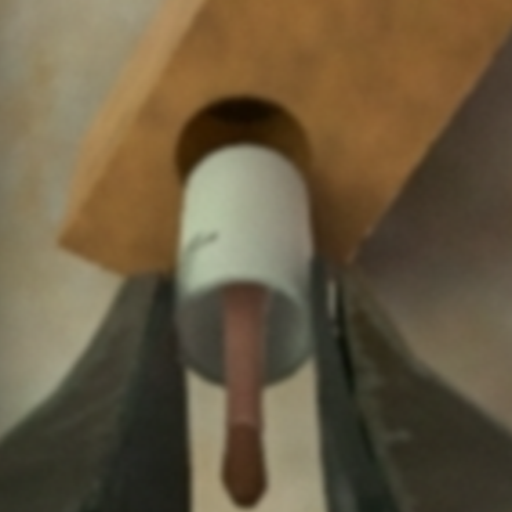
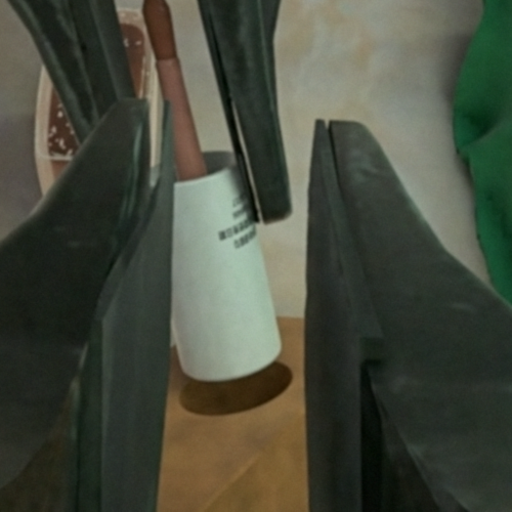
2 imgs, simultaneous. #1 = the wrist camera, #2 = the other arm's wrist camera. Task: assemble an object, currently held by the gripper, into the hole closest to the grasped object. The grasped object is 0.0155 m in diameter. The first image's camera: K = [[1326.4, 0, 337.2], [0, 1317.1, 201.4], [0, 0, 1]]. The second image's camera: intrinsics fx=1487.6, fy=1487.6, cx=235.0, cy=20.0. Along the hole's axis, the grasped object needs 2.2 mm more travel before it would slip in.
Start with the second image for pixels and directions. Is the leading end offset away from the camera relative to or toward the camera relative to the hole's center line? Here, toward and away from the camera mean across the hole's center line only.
Away

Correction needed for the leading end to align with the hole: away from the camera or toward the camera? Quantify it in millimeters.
Toward, 5 mm

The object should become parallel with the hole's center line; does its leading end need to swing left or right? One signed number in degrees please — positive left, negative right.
-1

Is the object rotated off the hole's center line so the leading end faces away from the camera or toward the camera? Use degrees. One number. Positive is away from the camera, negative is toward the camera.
0
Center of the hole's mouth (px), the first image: (243, 158)
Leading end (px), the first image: (246, 197)
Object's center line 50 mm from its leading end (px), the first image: (244, 444)
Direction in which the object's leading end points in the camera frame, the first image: [-0.06, -0.47, 0.88]
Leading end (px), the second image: (232, 360)
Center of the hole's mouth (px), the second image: (235, 386)
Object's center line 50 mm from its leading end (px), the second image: (163, 45)
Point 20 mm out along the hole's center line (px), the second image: (207, 263)
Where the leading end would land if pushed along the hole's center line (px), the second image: (235, 373)
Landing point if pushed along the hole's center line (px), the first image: (246, 189)

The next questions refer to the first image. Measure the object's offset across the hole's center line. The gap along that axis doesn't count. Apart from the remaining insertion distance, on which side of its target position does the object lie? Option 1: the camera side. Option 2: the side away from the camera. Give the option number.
2

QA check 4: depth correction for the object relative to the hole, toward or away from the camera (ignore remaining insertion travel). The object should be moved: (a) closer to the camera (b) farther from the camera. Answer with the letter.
a
